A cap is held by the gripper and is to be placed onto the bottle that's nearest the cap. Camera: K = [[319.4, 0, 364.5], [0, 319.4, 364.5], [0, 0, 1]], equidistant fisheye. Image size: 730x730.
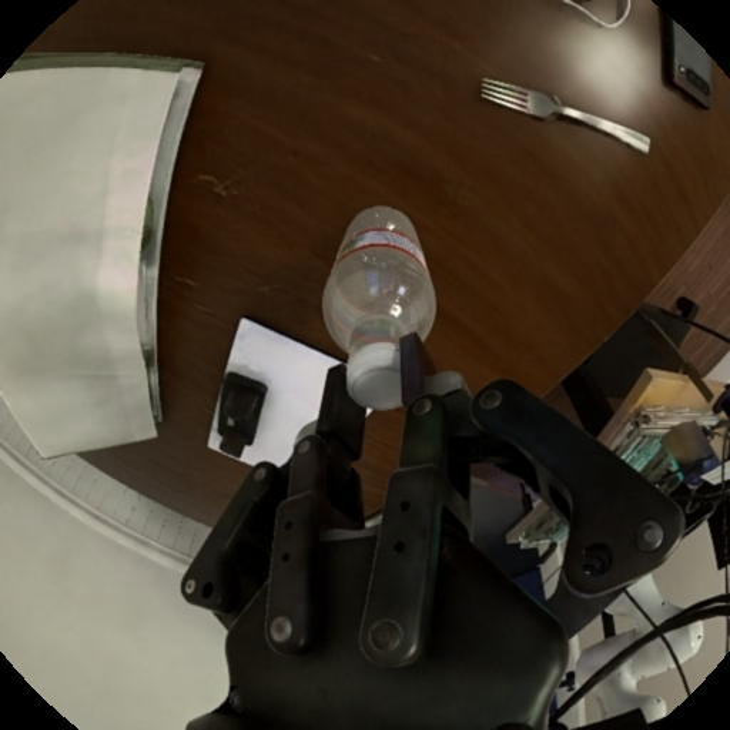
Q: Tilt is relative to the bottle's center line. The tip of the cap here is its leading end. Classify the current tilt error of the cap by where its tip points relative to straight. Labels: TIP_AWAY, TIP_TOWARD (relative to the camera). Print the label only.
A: TIP_TOWARD
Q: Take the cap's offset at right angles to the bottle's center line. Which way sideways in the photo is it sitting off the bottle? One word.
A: right
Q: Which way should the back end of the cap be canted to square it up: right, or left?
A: It should be canted left.
